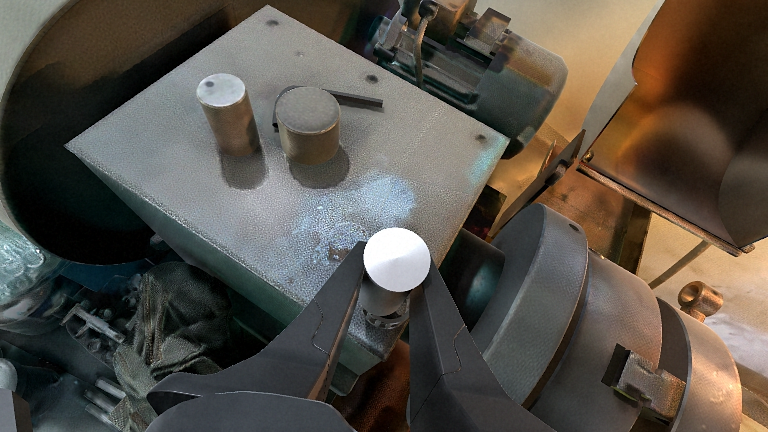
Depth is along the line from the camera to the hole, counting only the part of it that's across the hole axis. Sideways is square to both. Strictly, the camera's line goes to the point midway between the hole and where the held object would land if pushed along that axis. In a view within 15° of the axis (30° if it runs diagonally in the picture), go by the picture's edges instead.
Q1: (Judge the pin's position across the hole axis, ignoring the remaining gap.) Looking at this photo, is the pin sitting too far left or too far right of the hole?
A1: It's sitting too far left.

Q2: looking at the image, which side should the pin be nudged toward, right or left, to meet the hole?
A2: right

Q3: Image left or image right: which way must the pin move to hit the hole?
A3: Image right

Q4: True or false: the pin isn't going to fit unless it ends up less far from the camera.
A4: False

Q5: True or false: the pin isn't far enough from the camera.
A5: True

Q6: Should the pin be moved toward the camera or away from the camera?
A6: away from the camera
